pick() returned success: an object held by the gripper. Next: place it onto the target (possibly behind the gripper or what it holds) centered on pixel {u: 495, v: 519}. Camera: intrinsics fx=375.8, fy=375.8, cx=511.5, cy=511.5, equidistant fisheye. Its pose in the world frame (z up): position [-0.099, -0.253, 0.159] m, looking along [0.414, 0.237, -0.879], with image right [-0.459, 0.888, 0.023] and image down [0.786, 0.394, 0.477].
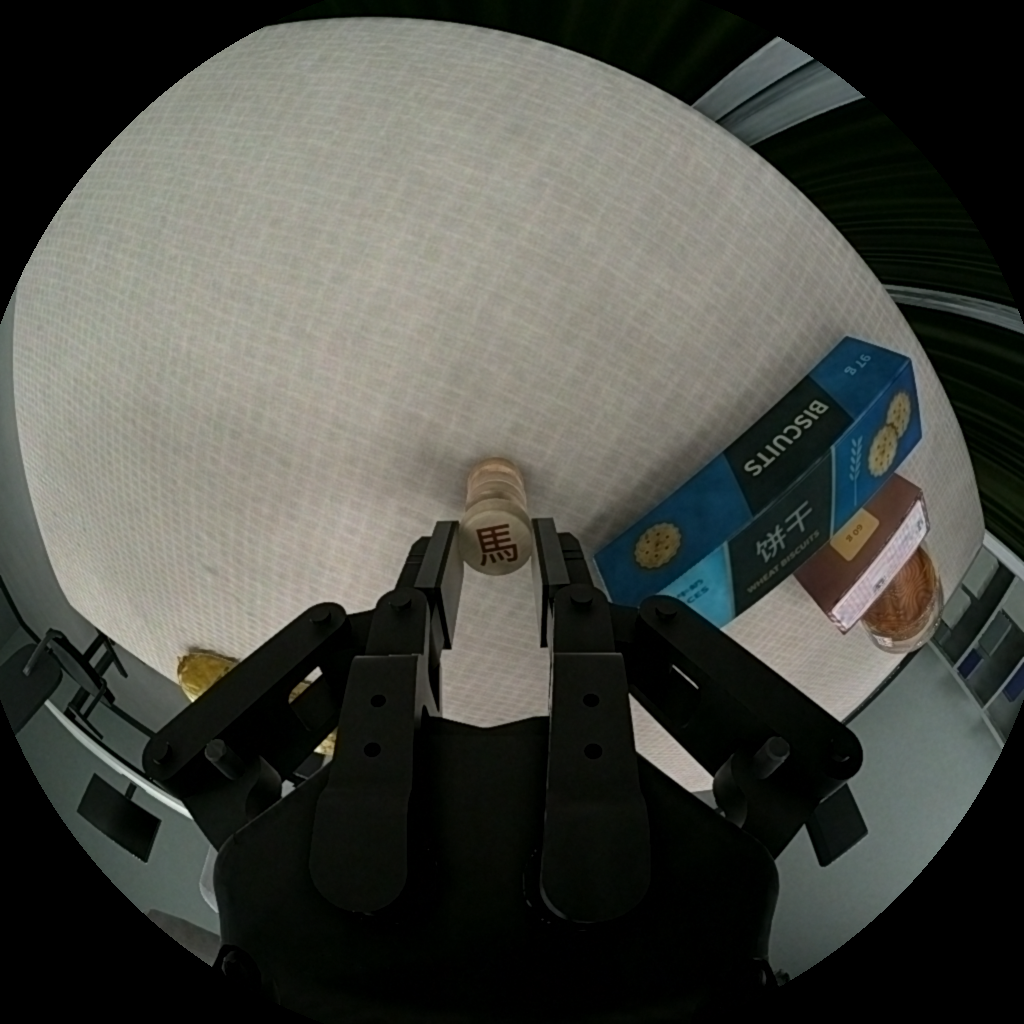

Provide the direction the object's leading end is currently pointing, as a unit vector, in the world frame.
[0.04, 0.02, -1.00]

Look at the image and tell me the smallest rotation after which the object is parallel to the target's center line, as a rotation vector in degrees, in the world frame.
[-1, 2, 0]

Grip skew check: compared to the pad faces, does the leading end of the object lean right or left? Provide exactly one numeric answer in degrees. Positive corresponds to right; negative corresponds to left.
-0.1

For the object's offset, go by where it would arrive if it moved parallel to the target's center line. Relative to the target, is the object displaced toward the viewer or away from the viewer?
Toward the viewer

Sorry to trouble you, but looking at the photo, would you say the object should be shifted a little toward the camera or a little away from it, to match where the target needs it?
away

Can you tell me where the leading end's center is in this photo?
[496, 530]

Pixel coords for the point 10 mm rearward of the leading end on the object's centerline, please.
[495, 545]

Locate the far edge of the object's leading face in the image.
[495, 560]

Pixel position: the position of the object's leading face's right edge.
[532, 531]

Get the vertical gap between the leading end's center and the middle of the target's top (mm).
17.6 mm

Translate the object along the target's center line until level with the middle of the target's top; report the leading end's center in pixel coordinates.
[496, 506]

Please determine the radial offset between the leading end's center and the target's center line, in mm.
5.8 mm
